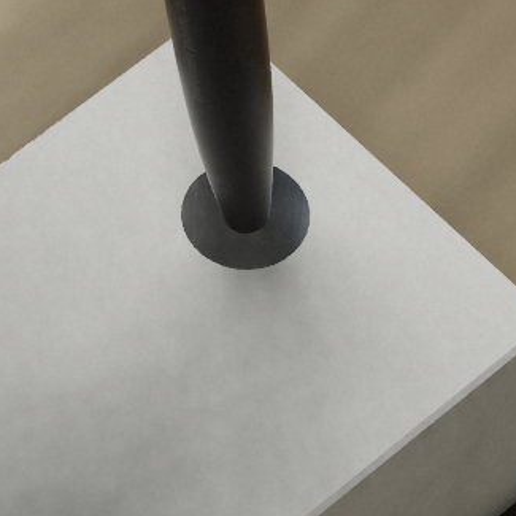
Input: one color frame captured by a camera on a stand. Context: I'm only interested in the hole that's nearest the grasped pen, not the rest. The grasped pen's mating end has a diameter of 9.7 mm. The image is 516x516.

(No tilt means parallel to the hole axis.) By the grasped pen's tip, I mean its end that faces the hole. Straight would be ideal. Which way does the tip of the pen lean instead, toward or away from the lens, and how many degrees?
Away from the lens, 2°

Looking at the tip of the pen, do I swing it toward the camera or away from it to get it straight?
Toward

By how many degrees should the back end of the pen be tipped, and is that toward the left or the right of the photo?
6°, toward the right.

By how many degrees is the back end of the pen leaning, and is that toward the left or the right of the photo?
6°, toward the left.

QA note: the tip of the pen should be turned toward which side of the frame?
Left
